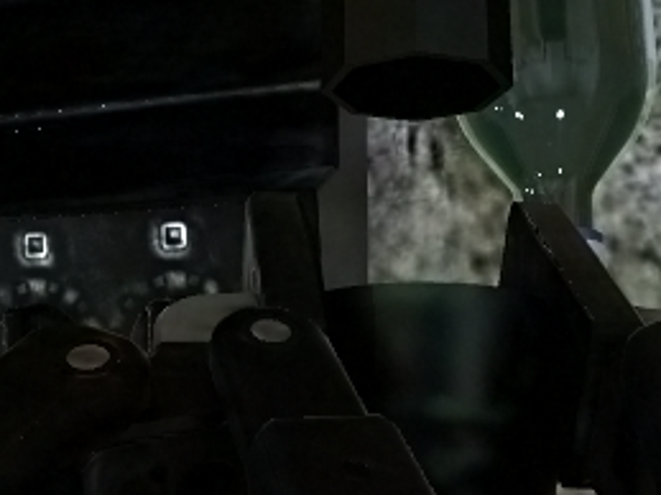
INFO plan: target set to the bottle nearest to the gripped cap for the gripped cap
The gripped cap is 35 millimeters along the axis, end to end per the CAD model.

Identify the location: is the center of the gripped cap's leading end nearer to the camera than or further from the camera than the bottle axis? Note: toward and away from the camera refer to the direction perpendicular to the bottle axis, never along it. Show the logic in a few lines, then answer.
Leading end at (420, 308), bottle at (415, 89)
Gap along the axis ≈ 30.3 mm
Pushed straight on, it lands at (415, 84)
Its miss has a component of 4.6 px nearer to the camera
Scale that way ≈ 2.8 px/mm
Offset = 4.6 / 2.8 = 1.6 mm
Final answer: nearer
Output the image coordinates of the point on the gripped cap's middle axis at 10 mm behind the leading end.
(422, 388)
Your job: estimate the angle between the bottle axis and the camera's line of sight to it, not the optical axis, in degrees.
68
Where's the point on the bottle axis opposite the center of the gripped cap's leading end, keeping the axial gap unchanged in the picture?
(419, 310)
